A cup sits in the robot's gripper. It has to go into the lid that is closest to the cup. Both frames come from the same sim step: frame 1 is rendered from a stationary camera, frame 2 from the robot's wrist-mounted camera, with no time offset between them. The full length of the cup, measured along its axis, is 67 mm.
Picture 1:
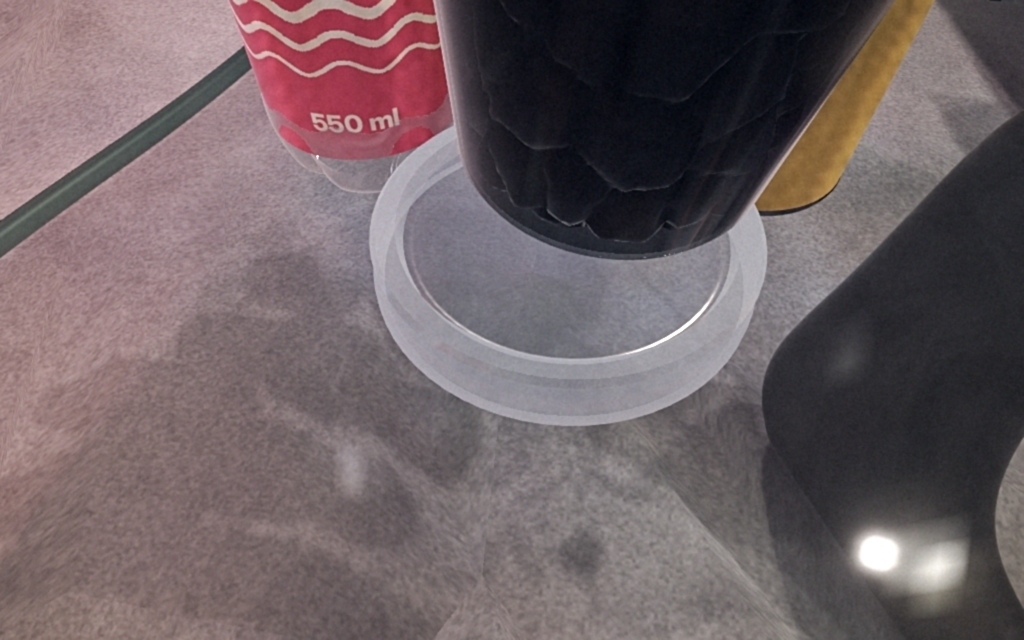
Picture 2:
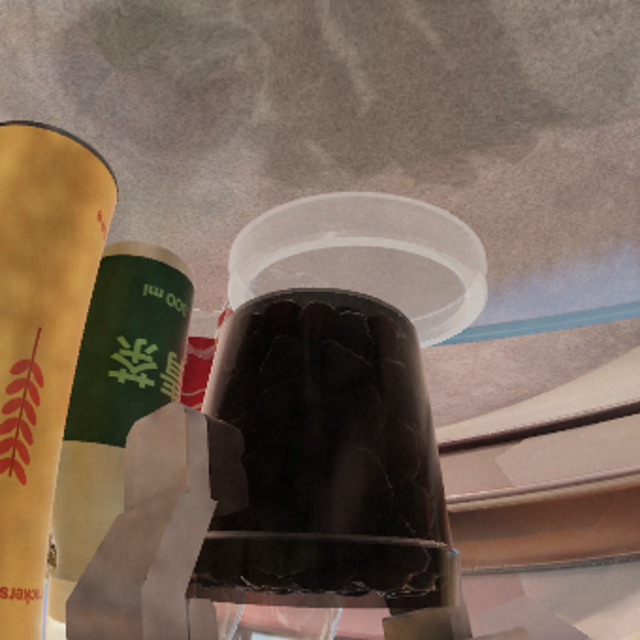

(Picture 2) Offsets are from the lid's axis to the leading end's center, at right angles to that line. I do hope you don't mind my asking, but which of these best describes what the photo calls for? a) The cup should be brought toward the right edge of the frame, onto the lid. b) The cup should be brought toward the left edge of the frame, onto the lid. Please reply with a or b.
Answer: a

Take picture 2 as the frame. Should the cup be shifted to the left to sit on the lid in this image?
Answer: No

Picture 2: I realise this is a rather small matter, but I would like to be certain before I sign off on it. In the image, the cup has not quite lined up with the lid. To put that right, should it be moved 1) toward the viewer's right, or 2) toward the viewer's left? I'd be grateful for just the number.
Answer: 1

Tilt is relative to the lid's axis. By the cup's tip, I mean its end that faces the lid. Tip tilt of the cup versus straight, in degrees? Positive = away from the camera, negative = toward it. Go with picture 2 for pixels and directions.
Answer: +4°
